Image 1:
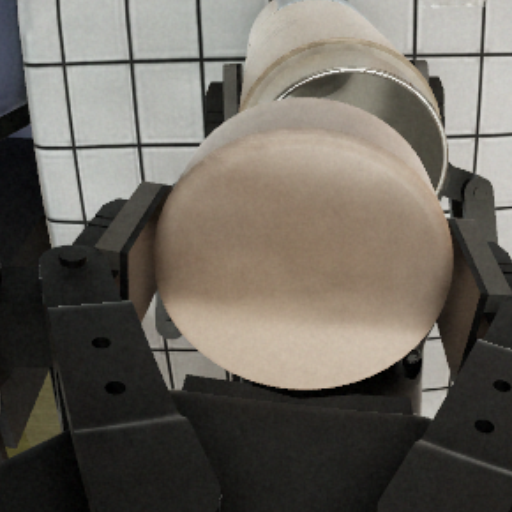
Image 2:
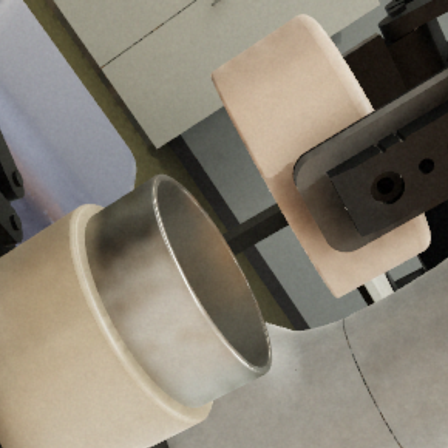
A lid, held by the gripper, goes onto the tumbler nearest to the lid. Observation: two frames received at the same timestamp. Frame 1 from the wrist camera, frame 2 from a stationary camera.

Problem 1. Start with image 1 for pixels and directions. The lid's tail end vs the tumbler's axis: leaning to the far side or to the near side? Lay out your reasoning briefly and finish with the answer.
Leading end at (305, 223)
20 mm back along its center line: (302, 263)
If it were straight, that would be at (310, 265)
The difference has a component of 3.5 px to the near side
At about 3.96 px/mm, that's 3.5 / 3.96 = 0.9 mm
Its tail end leans asin(0.9 / 20) = 3° that way, so its leading end points to the far side
Answer: near side

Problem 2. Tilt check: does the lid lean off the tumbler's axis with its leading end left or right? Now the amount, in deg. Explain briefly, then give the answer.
Leading end at (305, 223)
20 mm back along its center line: (302, 263)
If it were straight, that would be at (310, 265)
The difference has a component of 7.5 px left
At about 4.65 px/mm, that's 7.5 / 4.65 = 1.6 mm
Its tail end leans asin(1.6 / 20) = 5° that way, so its leading end points right
Answer: right, 5°

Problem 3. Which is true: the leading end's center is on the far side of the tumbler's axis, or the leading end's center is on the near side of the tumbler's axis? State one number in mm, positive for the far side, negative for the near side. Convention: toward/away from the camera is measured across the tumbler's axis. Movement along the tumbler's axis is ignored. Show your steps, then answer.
Image 1: leading end at (305, 223), tumbler at (349, 166)
Image 2: leading end at (275, 188), tumbler at (217, 272)
Let g be the gap along the axis, d the offset away from image 1's camera, and s the offset to the right in image 1
s ≈ -14.3 mm
In image 1 it looks 9.8 mm out along the axis: 0.39 g + 0.91 d + 0.1 s = 9.8
In image 2 it looks 22.9 mm out along the axis: 0.97 g - 0.15 d - 0.19 s = 22.9
Solving: g = 21.3 mm, d = 3.2 mm
Answer: 3.2
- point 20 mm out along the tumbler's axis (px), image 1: (359, 197)
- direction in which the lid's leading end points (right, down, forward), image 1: [0.03, -0.25, 0.97]
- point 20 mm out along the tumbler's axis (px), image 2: (287, 232)
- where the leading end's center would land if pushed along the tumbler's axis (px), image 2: (203, 230)
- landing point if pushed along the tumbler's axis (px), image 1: (300, 188)

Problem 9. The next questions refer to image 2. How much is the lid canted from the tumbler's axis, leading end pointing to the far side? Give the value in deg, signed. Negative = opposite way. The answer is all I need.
-5

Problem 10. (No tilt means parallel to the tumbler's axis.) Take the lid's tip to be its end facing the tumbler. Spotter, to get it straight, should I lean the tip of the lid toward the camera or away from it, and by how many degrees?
Away from the camera, 5°
